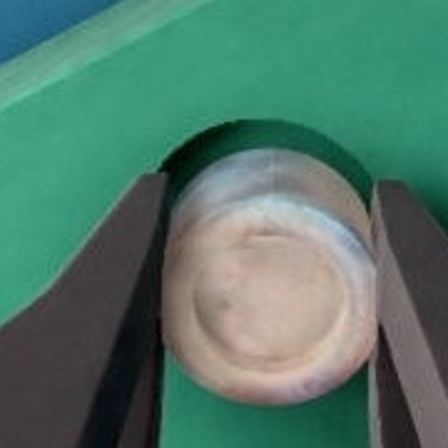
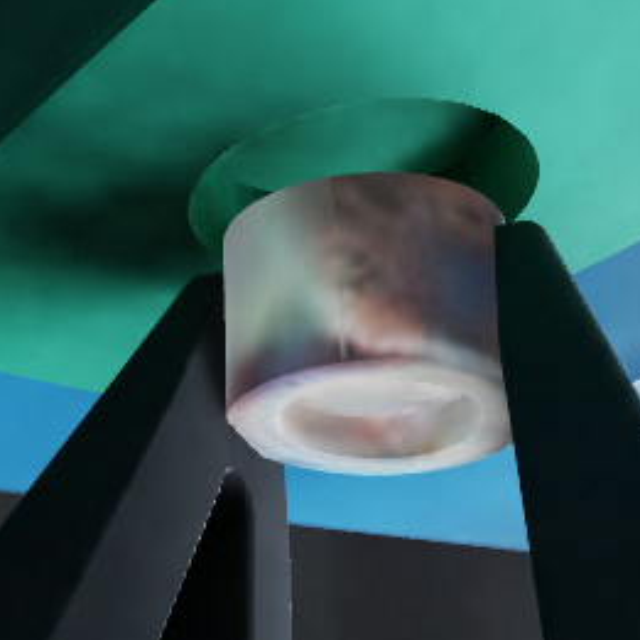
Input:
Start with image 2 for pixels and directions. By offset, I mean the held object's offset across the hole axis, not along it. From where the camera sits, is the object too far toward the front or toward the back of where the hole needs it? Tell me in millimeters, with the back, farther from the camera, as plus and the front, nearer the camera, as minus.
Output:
+0.8 mm

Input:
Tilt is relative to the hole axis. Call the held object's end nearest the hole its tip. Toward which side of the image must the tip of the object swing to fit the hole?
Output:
Left
